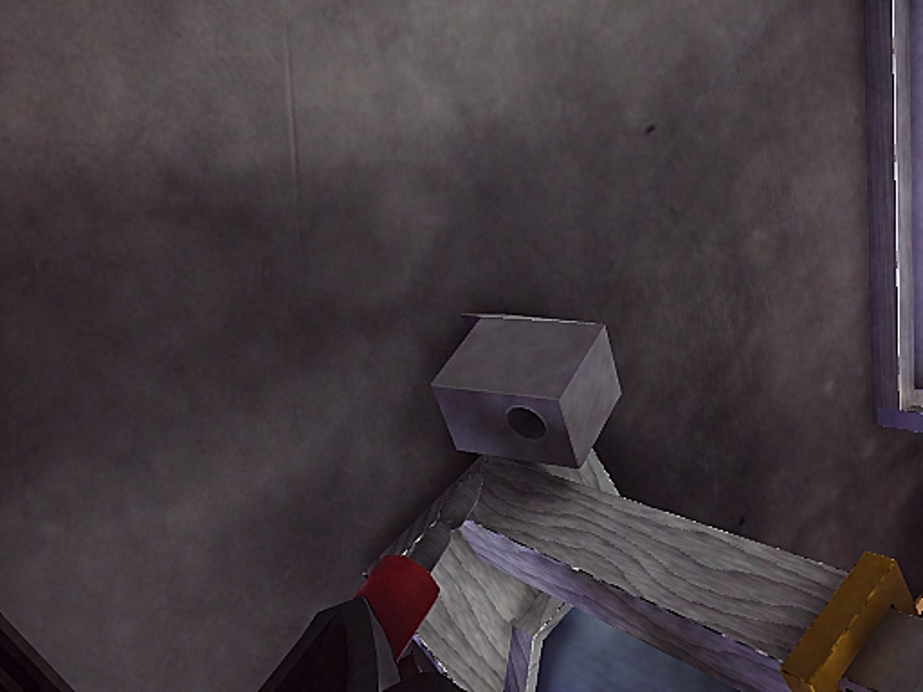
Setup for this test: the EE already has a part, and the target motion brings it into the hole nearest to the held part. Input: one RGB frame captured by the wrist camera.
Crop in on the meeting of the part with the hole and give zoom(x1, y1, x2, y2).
zoom(300, 320, 550, 570)
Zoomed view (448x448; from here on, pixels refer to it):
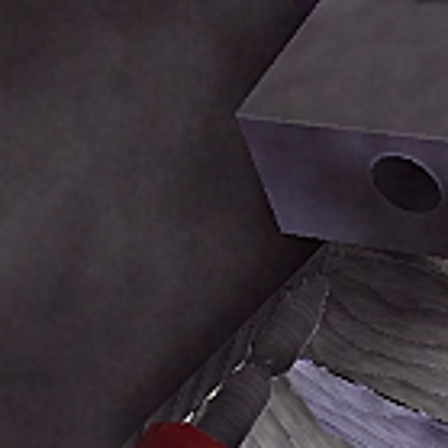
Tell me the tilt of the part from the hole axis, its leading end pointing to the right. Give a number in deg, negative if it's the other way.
1
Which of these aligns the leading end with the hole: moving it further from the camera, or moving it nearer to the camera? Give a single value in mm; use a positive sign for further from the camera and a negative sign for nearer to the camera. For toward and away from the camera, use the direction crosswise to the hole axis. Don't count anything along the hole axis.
-7.8
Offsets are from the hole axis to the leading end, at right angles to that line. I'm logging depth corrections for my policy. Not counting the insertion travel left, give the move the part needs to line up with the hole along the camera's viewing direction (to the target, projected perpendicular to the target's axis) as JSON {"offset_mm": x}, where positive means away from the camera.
{"offset_mm": -7.8}
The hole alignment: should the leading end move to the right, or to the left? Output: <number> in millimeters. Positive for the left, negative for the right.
-2.8
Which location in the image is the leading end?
(321,279)
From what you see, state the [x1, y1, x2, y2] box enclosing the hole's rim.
[371, 156, 440, 213]
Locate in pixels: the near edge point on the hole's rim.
(418,164)
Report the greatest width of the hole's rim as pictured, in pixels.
76 px
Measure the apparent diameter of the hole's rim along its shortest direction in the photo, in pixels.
47 px
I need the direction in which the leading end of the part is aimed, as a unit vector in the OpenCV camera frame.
[0.47, -0.58, 0.67]
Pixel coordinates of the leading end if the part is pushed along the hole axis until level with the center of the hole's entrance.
(370,203)
